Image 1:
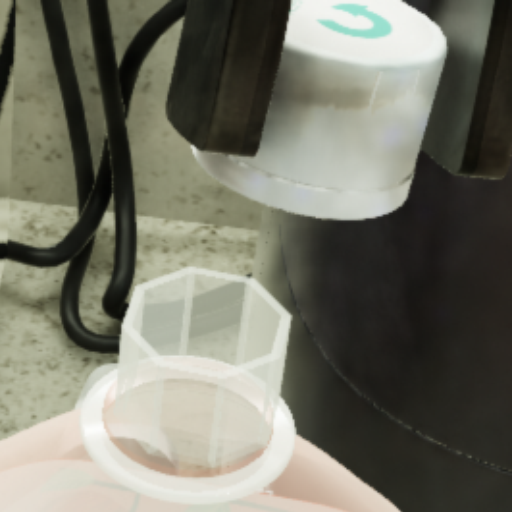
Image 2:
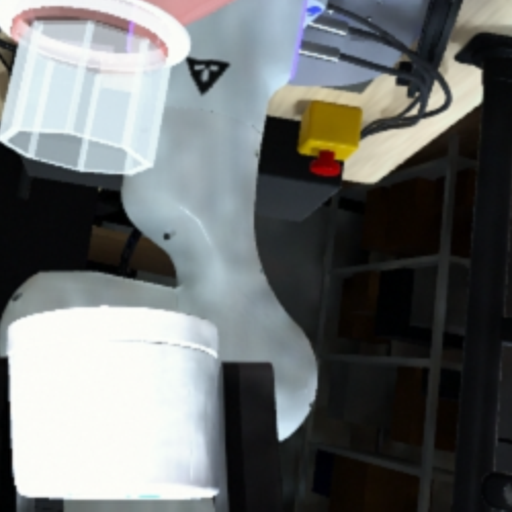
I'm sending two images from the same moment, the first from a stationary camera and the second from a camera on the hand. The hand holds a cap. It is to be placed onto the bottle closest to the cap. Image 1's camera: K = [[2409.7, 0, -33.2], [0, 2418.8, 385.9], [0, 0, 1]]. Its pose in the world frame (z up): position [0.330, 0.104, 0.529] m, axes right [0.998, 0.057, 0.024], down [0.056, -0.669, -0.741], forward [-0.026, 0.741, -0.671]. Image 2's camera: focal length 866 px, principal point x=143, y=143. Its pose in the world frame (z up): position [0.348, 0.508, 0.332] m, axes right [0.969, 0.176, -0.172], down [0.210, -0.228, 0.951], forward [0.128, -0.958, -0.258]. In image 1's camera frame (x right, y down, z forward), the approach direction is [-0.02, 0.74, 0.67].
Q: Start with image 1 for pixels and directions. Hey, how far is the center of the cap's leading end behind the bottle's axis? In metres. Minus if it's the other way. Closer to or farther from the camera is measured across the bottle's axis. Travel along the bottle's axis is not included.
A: 0.004
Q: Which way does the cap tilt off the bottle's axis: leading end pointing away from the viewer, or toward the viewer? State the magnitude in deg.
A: Toward, 11.8 degrees
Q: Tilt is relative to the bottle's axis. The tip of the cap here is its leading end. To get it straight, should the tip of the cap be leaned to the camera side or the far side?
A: Lean it 11.8° to the far side.
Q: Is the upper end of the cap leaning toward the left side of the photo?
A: No
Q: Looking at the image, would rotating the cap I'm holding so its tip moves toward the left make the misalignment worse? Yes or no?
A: Yes
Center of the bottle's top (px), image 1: x=207, y=321
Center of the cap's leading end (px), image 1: x=299, y=168
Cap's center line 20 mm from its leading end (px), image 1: x=335, y=37
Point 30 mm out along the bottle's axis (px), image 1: x=227, y=156
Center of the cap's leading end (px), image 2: x=113, y=330
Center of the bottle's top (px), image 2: x=75, y=153
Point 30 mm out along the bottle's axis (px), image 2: x=37, y=343
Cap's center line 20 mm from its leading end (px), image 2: x=111, y=473
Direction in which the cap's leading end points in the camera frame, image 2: [0.00, -0.91, 0.41]
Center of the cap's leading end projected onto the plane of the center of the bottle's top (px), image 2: x=143, y=162
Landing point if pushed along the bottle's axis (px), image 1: x=278, y=310
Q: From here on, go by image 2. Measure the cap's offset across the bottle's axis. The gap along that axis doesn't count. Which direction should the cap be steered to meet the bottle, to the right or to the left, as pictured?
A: It should be steered to the left.
